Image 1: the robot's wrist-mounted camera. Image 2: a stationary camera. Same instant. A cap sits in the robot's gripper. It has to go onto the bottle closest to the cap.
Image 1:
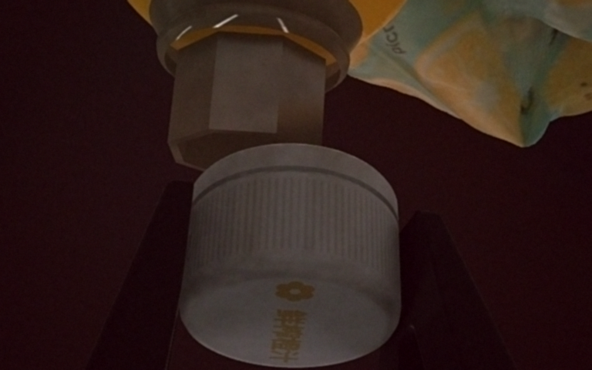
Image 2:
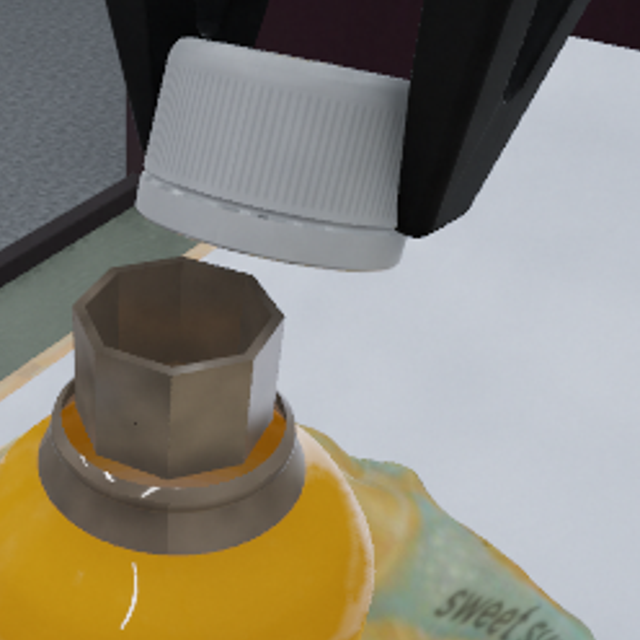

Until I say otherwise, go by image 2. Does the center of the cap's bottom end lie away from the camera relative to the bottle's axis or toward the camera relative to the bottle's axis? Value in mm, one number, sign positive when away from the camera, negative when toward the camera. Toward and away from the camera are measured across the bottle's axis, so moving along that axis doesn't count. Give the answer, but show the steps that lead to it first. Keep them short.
Image 2: leading end at [265, 233], bottle at [178, 310]
Image 1: leading end at [293, 209], bottle at [245, 157]
Let g be the gap along the axis, d the offset away from image 2's camera, and s the offset to the right in image 2
s ≈ 9.7 mm
In image 2 it looks 9.3 mm out along the axis: 0.83 g + 0.55 d - 0.03 s = 9.3
In image 1 it looks 7.3 mm out along the axis: 0.95 g - 0.29 d - 0.14 s = 7.3
Solving: g = 9.9 mm, d = 2.5 mm
Answer: 2.5
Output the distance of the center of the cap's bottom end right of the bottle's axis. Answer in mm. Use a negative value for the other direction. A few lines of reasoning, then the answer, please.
Leading end at [265, 233], bottle at [178, 310]
Gap along the axis ≈ 9.8 mm
Pushed straight on, it lands at [258, 304]
Its miss has a component of 79.6 px right
Scale that way ≈ 8.2 px/mm
Offset = 79.6 / 8.2 = 9.7 mm
Answer: 9.7
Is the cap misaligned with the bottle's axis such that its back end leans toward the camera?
no
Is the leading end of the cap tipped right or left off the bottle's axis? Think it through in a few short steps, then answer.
Leading end at [265, 233]
10 mm back along its center line: [286, 146]
If it were straight, that would be at [274, 152]
The difference has a component of 13.3 px right
At about 9.03 px/mm, that's 13.3 / 9.03 = 1.5 mm
Its back end leans asin(1.5 / 10) = 9° that way, so its leading end points left
Answer: left
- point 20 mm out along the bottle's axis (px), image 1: [235, 279]
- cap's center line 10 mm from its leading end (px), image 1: [291, 267]
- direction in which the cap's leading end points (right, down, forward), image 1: [0.02, -0.79, 0.61]
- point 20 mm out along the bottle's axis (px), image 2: [184, 157]
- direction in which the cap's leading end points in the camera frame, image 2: [-0.18, 0.91, 0.37]
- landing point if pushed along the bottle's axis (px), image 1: [296, 148]
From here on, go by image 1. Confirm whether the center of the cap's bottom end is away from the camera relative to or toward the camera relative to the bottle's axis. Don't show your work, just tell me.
toward
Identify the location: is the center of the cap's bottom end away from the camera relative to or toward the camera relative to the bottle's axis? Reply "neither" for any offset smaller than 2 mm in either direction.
toward
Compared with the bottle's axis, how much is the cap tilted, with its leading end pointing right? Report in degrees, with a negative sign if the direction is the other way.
-1
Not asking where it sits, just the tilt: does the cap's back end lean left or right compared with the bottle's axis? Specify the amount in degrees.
1° right
